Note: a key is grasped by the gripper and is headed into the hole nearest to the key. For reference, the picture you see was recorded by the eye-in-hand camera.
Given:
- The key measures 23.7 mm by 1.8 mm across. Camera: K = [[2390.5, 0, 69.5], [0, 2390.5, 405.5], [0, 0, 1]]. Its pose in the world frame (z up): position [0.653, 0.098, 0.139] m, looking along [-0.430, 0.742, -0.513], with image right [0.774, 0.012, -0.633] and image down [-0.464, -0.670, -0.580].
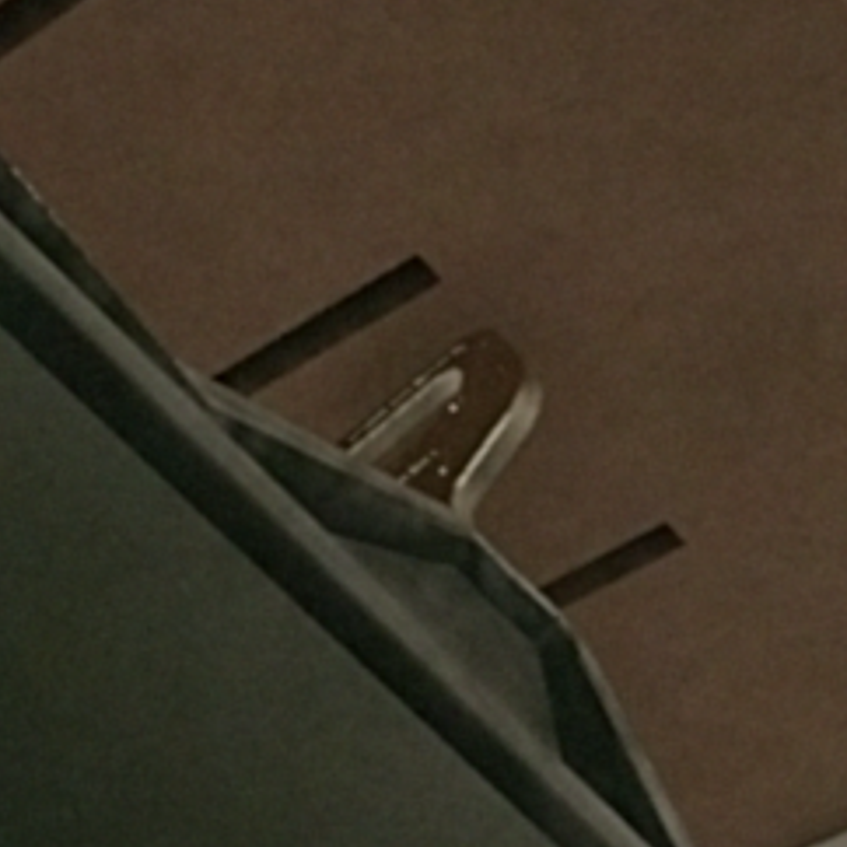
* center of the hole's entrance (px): [288, 352]
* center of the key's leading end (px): [391, 411]
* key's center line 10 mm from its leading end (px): [395, 475]
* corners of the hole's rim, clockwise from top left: [141, 419], [417, 252], [443, 281], [168, 445]
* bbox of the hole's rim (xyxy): [141, 252, 443, 445]
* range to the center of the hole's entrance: 17.8 cm
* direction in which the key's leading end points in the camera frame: [0.10, -0.43, 0.90]
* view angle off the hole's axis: 41°
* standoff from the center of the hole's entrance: 9.2 mm
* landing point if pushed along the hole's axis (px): [379, 328]
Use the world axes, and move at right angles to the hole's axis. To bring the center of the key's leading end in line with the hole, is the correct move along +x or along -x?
-x
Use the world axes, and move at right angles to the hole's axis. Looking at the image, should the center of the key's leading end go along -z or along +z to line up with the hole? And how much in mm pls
+z, 2.3 mm
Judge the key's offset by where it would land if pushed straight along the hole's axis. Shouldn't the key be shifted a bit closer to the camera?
No
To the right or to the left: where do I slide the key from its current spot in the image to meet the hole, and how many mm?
To the left, 6.8 mm
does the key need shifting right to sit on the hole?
no
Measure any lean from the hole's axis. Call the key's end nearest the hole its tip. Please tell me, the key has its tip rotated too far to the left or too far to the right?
Too far to the right.
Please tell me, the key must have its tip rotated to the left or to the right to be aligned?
To the left.
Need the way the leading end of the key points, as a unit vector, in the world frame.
[-0.12, 0.95, -0.27]
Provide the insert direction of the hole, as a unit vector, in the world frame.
[-0.01, 1.00, 0.00]
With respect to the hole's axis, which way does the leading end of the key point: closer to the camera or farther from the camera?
farther
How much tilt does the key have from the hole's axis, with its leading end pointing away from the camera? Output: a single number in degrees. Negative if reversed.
+17
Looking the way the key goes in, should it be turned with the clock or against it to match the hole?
With it
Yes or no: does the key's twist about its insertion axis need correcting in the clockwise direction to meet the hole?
Yes
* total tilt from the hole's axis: 17°
